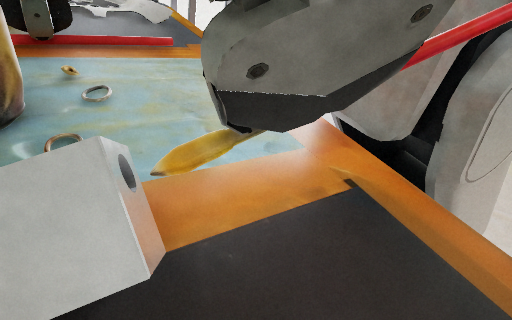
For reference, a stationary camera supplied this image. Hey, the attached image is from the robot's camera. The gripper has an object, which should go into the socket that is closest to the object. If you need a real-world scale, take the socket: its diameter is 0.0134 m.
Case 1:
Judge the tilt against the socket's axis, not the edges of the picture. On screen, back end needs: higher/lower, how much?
Lower, 5°
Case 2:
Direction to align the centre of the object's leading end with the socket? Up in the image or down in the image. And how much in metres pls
Up, 0.0029 m
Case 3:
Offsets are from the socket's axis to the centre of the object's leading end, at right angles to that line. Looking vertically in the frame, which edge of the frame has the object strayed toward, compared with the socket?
The bottom edge
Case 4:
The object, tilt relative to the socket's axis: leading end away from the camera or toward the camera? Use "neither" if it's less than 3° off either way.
Away
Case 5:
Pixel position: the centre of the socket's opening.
(127,173)
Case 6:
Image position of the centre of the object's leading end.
(149,174)
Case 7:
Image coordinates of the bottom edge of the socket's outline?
(135,192)
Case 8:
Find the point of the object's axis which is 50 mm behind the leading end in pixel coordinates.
(283,114)
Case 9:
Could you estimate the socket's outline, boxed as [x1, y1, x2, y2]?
[118, 153, 136, 192]
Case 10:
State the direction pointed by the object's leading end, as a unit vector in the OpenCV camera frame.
[-0.91, 0.42, -0.08]
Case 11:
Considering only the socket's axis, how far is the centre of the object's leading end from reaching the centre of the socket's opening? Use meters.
0.0058 m
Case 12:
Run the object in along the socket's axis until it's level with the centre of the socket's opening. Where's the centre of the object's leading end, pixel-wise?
(132,180)
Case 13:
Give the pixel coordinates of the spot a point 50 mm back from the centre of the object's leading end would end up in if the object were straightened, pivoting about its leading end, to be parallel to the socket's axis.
(285,126)
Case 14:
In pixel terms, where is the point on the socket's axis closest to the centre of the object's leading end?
(145,167)
